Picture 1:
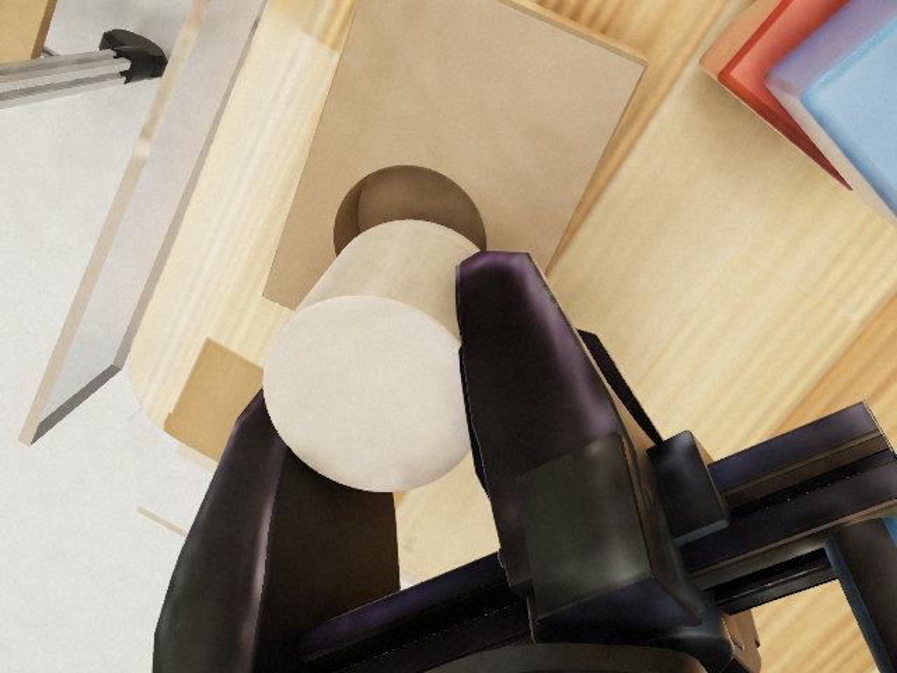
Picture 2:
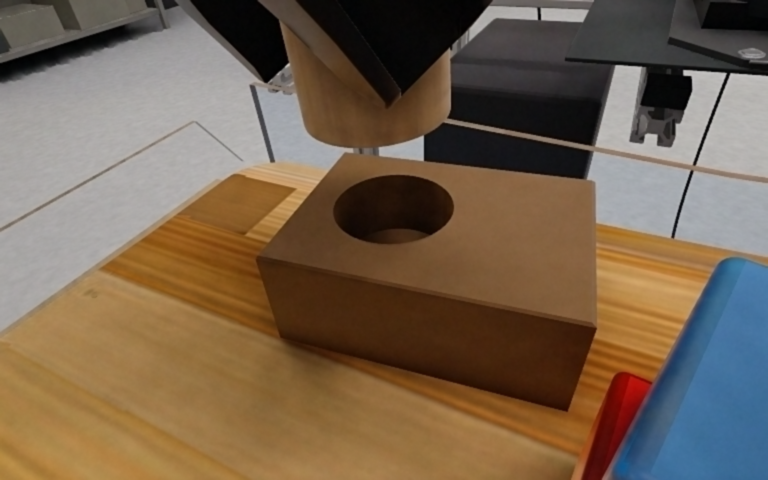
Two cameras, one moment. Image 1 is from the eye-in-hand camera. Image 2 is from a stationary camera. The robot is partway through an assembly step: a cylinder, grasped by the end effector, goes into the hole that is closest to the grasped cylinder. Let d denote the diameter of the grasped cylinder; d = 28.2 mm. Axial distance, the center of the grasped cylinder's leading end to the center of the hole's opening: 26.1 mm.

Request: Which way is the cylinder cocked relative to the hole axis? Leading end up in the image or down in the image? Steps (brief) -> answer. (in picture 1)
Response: Leading end at [415, 305]
20 mm back along its center line: [387, 364]
If it were straight, that would be at [386, 357]
The difference has a component of 6.6 px down in the image
At about 6.78 px/mm, that's 6.6 / 6.78 = 1.0 mm
Its back end leans asin(1.0 / 20) = 3° that way, so its leading end points up in the image
So: up

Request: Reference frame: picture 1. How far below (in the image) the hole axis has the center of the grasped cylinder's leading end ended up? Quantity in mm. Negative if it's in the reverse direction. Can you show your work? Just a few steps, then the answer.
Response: Leading end at [415, 305], hole at [409, 243]
Gap along the axis ≈ 26.1 mm
Pushed straight in, it lands at [443, 256]
Its miss has a component of 11.6 px down in the image
Scale that way ≈ 5.21 px/mm
Offset = 11.6 / 5.21 = 2.2 mm
So: 2.2

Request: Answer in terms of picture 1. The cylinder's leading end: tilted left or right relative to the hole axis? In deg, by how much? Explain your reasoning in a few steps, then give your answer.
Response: Leading end at [415, 305]
20 mm back along its center line: [387, 364]
If it were straight, that would be at [386, 357]
The difference has a component of 1.0 px right
At about 7.27 px/mm, that's 1.0 / 7.27 = 0.1 mm
Its back end leans asin(0.1 / 20) = 0° that way
So: 0°

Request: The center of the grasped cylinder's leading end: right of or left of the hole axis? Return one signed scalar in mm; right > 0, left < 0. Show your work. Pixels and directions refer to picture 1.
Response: Leading end at [415, 305], hole at [409, 243]
Gap along the axis ≈ 26.1 mm
Pushed straight in, it lands at [443, 256]
Its miss has a component of 34.2 px right
Scale that way ≈ 5.33 px/mm
Offset = 34.2 / 5.33 = 6.4 mm
So: 6.4
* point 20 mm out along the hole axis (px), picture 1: [384, 277]
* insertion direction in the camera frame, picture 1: [0.16, -0.38, 0.91]
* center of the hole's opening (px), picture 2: [393, 205]
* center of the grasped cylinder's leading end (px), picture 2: [377, 114]
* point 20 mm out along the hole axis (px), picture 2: [388, 128]
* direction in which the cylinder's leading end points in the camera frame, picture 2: [0.11, 0.77, 0.63]
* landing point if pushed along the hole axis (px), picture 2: [385, 222]

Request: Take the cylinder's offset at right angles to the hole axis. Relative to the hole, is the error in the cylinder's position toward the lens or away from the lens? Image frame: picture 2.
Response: Toward the lens

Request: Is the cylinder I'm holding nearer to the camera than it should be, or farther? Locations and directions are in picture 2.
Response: It's nearer than it should be.
